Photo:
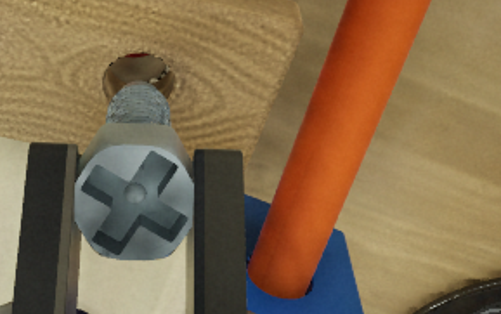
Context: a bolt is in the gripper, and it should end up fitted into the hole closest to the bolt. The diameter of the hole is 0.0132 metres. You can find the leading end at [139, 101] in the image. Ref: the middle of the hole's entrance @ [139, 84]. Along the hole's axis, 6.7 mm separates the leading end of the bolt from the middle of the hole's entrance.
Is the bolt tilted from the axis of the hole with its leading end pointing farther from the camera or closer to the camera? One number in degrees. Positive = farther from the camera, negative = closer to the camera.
18.3
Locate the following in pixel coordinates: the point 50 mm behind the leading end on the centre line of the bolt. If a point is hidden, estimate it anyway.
[135, 198]
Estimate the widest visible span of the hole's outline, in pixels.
69 px
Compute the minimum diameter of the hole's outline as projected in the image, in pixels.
58 px
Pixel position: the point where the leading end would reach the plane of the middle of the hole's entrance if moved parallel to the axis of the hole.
[139, 82]
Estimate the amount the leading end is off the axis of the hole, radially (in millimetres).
0.4 mm
